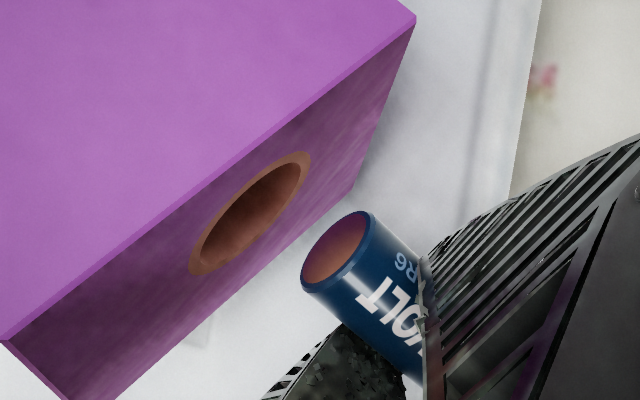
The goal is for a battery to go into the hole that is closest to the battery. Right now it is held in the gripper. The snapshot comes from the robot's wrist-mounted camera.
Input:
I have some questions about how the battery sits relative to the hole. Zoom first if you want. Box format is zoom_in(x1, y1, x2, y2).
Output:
zoom_in(50, 10, 440, 400)
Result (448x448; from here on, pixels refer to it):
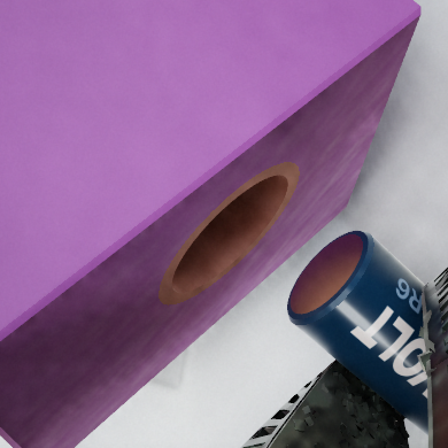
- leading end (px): (325, 272)
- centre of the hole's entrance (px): (232, 235)
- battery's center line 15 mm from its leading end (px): (408, 346)
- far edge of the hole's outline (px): (247, 248)
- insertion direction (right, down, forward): [-0.71, -0.66, 0.23]
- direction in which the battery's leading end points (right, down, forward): [-0.70, -0.63, -0.34]
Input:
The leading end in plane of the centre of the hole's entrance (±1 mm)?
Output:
no
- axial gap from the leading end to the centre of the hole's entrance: 10.6 mm
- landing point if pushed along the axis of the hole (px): (262, 213)
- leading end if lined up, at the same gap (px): (295, 297)
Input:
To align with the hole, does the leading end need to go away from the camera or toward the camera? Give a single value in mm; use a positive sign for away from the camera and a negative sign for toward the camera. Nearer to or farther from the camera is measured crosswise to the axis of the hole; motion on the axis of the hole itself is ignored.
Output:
-3.0
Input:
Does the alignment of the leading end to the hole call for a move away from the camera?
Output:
no
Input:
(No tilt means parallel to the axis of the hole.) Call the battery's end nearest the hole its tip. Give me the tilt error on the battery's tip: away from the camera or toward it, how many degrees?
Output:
Toward the camera, 33°
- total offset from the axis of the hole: 5.3 mm
